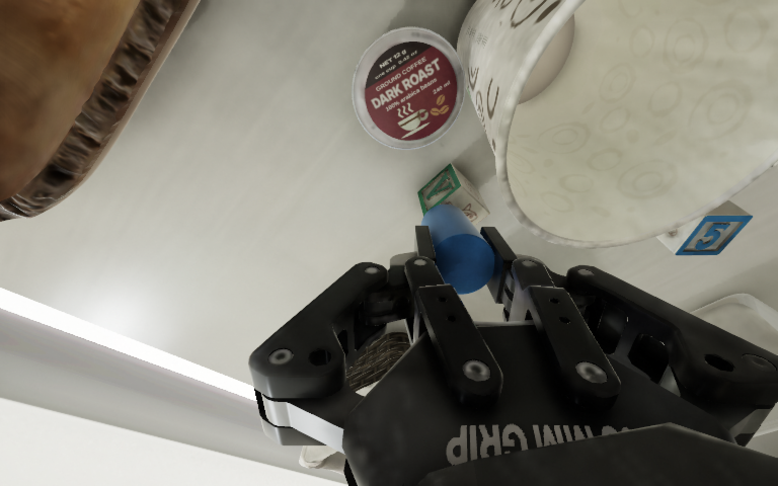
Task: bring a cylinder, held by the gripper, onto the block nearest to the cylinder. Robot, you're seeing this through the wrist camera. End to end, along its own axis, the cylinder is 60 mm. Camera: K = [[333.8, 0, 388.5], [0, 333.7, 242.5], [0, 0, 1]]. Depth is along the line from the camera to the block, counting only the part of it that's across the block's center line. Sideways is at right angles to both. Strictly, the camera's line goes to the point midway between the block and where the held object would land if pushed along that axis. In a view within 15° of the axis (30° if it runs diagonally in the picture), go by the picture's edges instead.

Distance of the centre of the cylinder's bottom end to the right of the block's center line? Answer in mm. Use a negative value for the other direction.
-9.9
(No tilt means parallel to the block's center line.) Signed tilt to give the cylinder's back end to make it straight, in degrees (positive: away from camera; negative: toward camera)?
+21°
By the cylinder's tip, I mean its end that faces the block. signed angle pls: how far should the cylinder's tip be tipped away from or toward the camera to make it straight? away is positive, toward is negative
-21°
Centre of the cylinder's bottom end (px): [444, 227]
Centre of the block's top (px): [457, 215]
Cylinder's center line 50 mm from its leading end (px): [458, 256]
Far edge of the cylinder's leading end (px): [452, 247]
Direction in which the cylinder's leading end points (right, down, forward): [0.02, -0.32, 0.95]
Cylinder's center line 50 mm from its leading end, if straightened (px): [464, 287]
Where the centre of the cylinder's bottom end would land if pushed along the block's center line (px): [442, 220]
